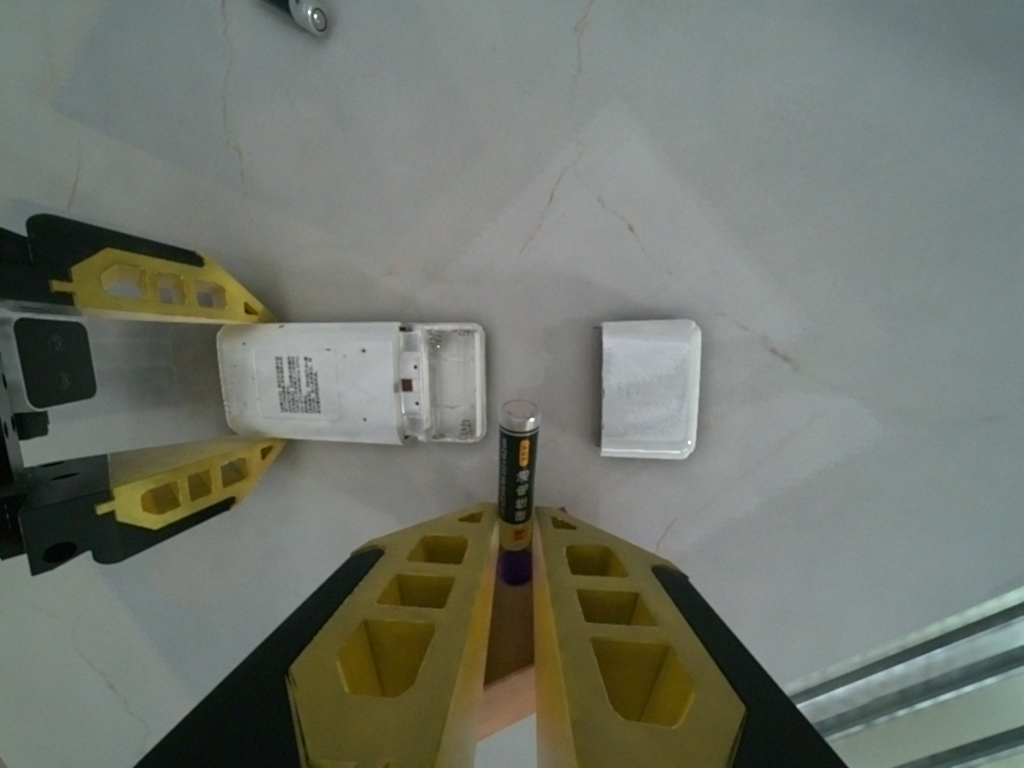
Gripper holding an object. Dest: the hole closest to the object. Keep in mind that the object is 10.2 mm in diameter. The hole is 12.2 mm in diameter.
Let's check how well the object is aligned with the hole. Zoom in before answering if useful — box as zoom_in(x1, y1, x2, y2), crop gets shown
zoom_in(420, 390, 670, 640)
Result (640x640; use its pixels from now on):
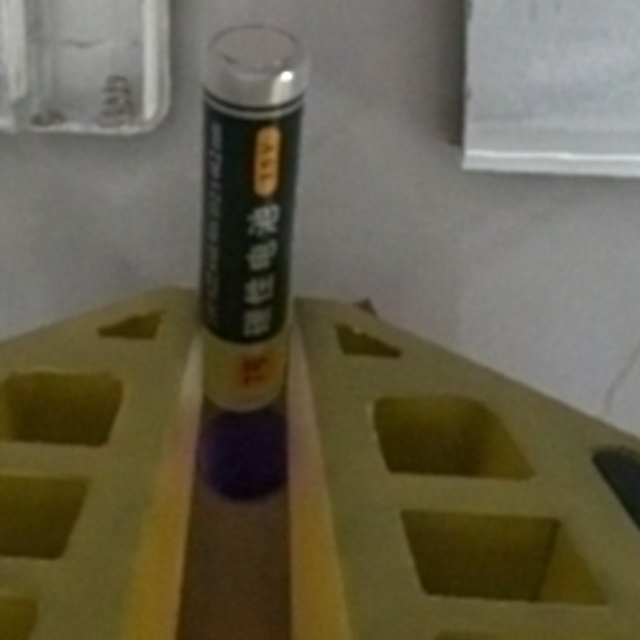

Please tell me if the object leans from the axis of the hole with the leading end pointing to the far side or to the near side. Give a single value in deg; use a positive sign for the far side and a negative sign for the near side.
-4

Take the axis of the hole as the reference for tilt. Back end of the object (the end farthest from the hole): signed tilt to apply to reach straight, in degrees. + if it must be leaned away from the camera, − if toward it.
-4°

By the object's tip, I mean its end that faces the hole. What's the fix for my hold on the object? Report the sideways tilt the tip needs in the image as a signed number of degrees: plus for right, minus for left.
7°

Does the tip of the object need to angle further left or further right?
Further right

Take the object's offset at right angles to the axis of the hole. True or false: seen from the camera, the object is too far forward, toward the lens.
True

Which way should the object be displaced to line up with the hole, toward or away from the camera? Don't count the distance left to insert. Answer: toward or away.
away

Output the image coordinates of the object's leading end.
[240, 381]

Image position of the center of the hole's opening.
[246, 450]

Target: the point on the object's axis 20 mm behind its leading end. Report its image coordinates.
[246, 248]

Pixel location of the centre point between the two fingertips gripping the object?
[243, 319]

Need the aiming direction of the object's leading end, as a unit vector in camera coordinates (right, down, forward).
[-0.03, 0.92, 0.40]

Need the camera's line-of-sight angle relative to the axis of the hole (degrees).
31

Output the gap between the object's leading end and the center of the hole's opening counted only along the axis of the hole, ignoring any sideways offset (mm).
16.3

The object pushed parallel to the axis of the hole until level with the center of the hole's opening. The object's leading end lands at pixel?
[250, 463]
